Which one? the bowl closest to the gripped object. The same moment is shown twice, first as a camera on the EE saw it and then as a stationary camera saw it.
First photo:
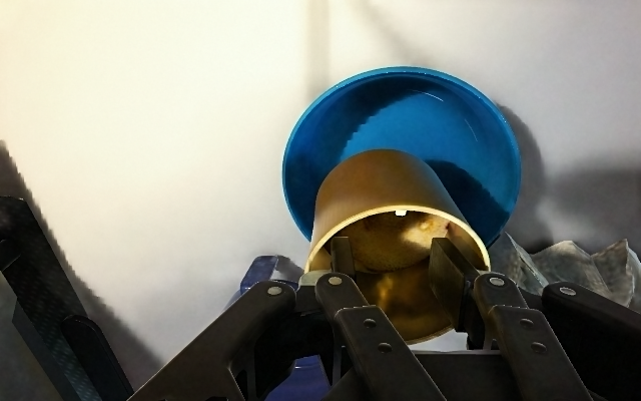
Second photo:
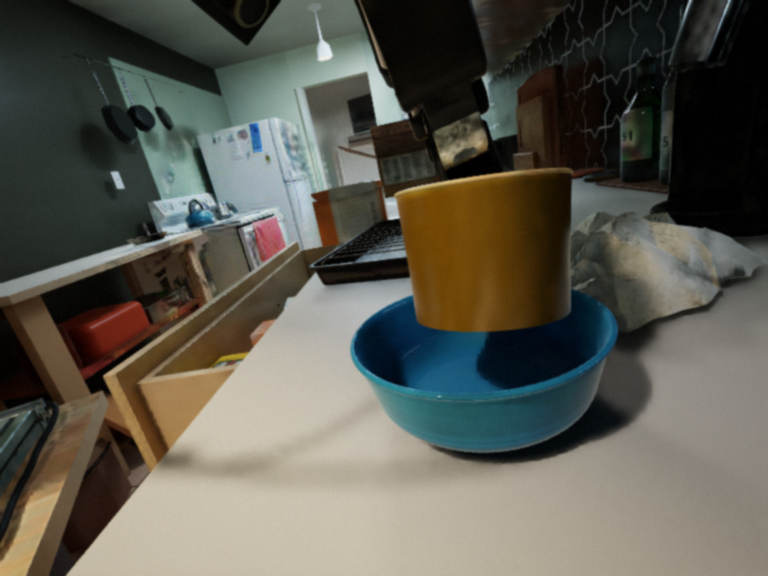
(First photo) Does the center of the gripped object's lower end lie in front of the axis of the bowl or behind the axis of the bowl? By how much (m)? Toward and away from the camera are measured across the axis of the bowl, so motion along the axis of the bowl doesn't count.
0.008 m behind

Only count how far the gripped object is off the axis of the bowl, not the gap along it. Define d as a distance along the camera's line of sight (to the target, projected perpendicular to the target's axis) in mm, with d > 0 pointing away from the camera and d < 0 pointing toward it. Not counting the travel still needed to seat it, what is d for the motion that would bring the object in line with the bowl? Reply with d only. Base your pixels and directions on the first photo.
-8

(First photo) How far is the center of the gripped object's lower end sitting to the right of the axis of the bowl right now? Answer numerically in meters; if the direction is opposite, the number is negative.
-0.007

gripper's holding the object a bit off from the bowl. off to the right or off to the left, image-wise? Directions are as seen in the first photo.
to the left

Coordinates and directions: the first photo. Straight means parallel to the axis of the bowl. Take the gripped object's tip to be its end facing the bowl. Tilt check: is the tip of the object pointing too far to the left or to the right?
left

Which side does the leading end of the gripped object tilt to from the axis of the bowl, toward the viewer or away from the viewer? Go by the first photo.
Toward

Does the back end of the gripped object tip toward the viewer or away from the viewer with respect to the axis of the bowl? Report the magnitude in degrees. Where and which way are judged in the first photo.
3° away
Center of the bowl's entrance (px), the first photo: [394, 188]
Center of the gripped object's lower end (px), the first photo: [379, 208]
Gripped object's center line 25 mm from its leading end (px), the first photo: [385, 238]
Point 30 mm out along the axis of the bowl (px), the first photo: [394, 218]
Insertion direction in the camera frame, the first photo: [0.17, -0.47, 0.86]
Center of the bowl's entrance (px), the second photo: [471, 321]
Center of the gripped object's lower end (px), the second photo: [489, 311]
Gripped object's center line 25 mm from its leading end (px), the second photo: [485, 256]
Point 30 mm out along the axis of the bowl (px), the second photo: [463, 261]
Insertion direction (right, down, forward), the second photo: [0.19, 0.93, 0.30]
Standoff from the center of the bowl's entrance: 0.007 m
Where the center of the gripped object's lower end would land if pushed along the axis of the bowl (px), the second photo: [491, 326]
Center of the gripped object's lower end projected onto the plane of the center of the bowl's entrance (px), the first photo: [379, 201]
